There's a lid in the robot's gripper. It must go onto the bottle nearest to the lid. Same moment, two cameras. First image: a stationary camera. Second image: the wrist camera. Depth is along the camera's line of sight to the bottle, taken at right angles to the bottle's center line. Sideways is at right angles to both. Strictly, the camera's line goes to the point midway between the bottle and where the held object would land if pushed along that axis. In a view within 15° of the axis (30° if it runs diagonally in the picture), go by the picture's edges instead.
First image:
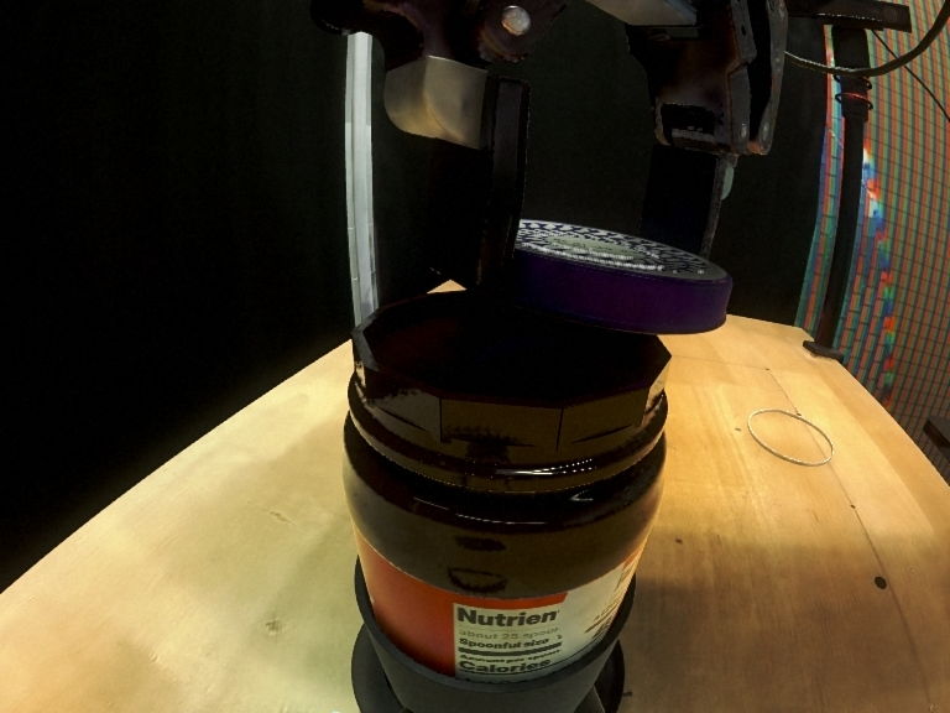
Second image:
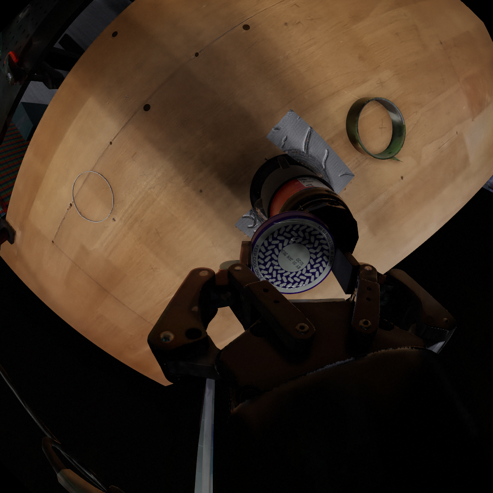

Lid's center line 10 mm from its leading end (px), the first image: [596, 240]

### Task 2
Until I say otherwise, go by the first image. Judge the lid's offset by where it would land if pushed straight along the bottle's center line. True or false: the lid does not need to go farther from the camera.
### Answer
True

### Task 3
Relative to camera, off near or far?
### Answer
Far
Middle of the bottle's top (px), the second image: [325, 241]
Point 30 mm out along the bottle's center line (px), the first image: [520, 165]
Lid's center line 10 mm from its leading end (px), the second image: [294, 259]
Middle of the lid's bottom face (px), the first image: [589, 280]
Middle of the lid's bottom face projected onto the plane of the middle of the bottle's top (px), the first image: [587, 301]

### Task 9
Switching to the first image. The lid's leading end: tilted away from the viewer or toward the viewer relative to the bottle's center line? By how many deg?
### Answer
1 degree away
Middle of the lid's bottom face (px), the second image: [292, 252]
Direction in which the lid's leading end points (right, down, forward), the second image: [0.02, -0.43, 0.90]
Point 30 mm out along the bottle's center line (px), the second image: [339, 261]
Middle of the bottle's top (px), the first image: [512, 327]
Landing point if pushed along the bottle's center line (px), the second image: [290, 249]

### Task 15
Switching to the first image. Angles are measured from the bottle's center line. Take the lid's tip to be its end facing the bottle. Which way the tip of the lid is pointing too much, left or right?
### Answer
It points too much to the left.

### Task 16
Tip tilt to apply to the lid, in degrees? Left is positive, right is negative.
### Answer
-4°
